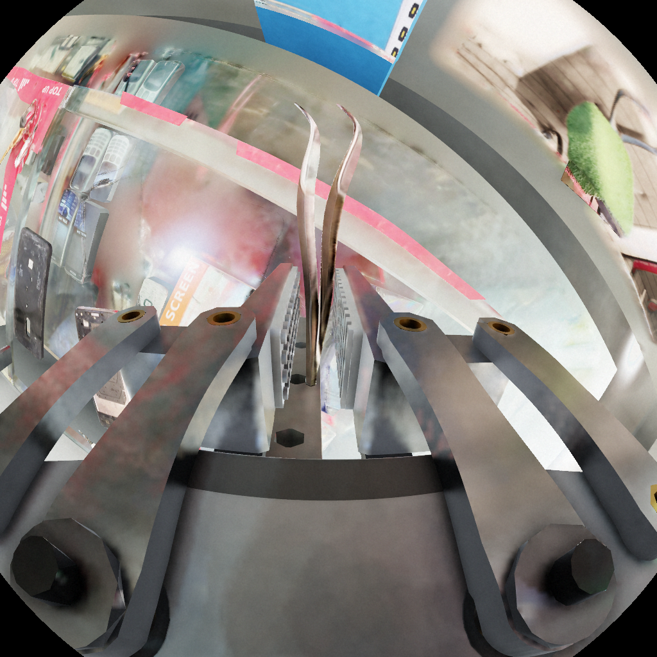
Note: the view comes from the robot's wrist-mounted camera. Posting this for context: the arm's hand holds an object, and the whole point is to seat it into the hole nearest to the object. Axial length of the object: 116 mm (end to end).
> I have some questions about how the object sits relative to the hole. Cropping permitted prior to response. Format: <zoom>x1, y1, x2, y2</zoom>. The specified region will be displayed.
<zoom>240, 310, 360, 430</zoom>
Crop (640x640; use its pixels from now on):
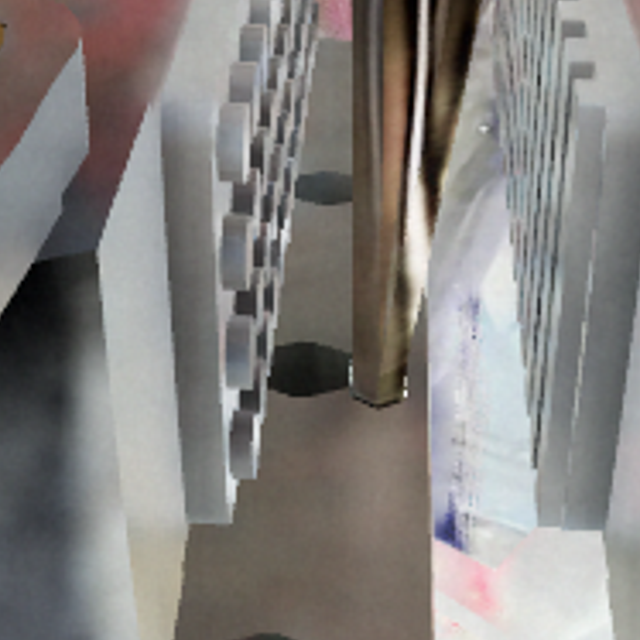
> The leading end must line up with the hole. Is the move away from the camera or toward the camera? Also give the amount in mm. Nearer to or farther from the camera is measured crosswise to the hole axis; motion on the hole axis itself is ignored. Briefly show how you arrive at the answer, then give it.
Leading end at [377, 390], hole at [303, 368]
Gap along the axis ≈ 1.3 mm
Pushed straight in, it lands at [376, 403]
Its miss has a component of 32.5 px toward the camera
Scale that way ≈ 5.57 px/mm
Offset = 32.5 / 5.57 = 5.8 mm
So: Away, 5.8 mm
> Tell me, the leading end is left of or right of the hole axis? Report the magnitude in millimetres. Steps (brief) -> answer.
Leading end at [377, 390], hole at [303, 368]
Gap along the axis ≈ 1.3 mm
Pushed straight in, it lands at [376, 403]
Its miss has a component of 74.3 px right
Scale that way ≈ 11.2 px/mm
Offset = 74.3 / 11.2 = 6.6 mm
So: Right, 6.6 mm
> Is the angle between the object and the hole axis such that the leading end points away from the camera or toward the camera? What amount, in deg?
Away, 10 degrees
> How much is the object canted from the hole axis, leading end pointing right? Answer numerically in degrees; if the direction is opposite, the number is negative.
-1
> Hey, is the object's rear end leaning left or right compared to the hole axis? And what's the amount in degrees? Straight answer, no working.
Right, 1 degree
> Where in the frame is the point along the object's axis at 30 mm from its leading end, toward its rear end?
[398, 90]
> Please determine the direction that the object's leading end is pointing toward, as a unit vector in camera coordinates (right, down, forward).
[-0.09, 0.87, 0.49]
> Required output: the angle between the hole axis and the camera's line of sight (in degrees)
61 degrees
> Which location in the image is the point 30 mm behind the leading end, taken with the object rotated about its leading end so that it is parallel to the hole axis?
[390, 62]
